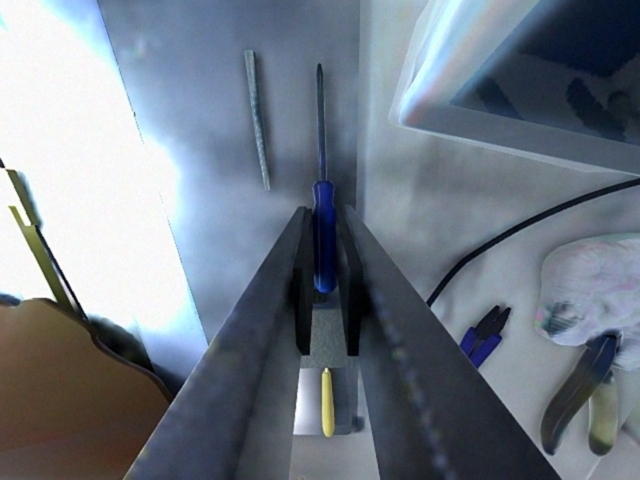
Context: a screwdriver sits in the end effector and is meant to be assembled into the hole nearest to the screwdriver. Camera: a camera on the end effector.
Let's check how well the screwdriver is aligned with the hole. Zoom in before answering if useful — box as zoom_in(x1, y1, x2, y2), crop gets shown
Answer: zoom_in(270, 210, 390, 330)
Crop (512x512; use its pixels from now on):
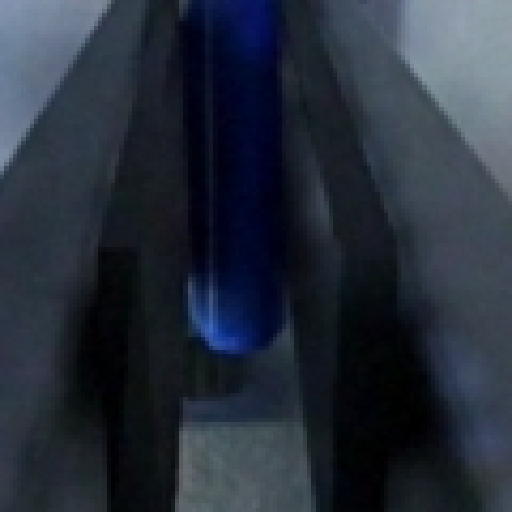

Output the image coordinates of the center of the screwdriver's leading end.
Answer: (242, 338)

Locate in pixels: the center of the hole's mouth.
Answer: (205, 365)

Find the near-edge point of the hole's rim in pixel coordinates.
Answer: (205, 400)

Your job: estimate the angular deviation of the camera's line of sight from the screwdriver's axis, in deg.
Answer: 67

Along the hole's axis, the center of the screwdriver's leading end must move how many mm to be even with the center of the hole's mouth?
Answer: 3.5 mm

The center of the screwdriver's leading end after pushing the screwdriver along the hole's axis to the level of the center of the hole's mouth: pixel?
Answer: (243, 364)

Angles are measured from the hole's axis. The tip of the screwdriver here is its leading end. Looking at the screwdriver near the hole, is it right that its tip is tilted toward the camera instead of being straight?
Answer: Yes

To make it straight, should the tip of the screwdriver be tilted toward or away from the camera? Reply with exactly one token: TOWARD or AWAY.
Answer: AWAY

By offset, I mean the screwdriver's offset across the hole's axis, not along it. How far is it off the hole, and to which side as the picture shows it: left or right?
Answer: 4.4 mm to the right

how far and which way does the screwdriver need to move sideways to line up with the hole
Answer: 4.4 mm left

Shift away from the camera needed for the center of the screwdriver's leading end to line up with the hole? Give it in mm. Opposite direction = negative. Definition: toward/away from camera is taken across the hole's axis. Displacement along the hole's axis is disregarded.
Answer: 0.2
